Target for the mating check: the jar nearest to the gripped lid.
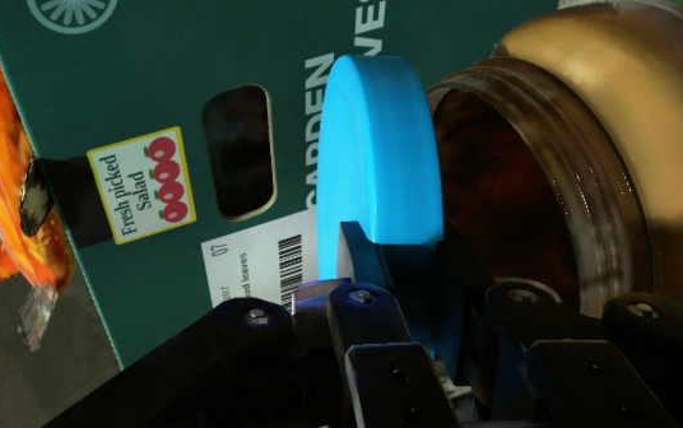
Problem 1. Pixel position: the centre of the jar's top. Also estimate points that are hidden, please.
(475, 234)
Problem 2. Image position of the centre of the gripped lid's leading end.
(394, 230)
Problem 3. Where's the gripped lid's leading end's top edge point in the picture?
(387, 63)
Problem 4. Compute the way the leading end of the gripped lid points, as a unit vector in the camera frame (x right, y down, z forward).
[1.00, -0.02, 0.07]
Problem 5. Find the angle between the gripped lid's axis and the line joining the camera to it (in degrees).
77
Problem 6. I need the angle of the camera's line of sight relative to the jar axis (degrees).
64
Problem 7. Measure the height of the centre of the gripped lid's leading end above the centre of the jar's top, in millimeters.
18.9
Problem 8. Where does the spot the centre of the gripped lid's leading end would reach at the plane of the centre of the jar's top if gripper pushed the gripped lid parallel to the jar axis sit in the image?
(454, 210)
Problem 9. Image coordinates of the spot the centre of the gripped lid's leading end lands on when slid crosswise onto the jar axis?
(413, 255)
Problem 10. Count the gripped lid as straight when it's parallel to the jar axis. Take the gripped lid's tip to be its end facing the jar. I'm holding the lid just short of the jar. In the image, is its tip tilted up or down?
Down
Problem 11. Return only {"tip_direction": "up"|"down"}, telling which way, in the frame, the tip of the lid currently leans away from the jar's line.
{"tip_direction": "down"}
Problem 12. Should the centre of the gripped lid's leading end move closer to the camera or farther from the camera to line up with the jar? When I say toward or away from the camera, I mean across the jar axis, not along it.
closer
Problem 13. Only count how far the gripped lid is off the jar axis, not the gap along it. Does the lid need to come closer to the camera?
Yes.
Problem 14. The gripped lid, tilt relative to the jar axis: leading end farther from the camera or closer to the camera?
closer
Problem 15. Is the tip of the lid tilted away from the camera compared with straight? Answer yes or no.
no
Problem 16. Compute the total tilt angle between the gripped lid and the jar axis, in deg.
18
